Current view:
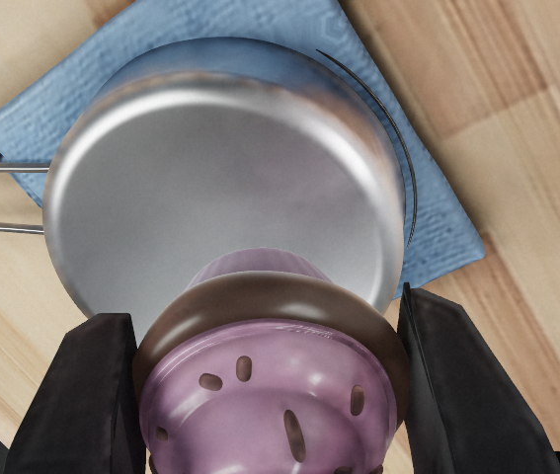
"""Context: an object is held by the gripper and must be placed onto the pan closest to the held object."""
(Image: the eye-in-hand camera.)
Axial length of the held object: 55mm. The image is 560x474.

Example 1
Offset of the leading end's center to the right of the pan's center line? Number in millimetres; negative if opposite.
12.5
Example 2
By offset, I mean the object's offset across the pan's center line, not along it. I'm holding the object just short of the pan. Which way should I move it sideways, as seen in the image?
Left.
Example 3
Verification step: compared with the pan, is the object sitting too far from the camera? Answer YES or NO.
NO
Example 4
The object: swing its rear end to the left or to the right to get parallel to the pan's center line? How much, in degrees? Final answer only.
left, 12.4 degrees
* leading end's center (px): (257, 302)
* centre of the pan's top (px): (212, 256)
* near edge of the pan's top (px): (256, 96)
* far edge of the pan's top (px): (180, 378)
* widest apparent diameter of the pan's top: 353 px
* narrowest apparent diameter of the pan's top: 286 px
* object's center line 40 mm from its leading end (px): (273, 460)
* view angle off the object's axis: 40.4 degrees
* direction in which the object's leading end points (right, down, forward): [-0.05, -0.57, 0.82]
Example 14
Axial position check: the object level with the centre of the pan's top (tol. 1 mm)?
no
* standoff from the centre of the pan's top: 23.1 mm
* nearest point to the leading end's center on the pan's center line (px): (192, 315)
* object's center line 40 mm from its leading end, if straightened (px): (222, 450)
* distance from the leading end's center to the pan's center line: 15.2 mm
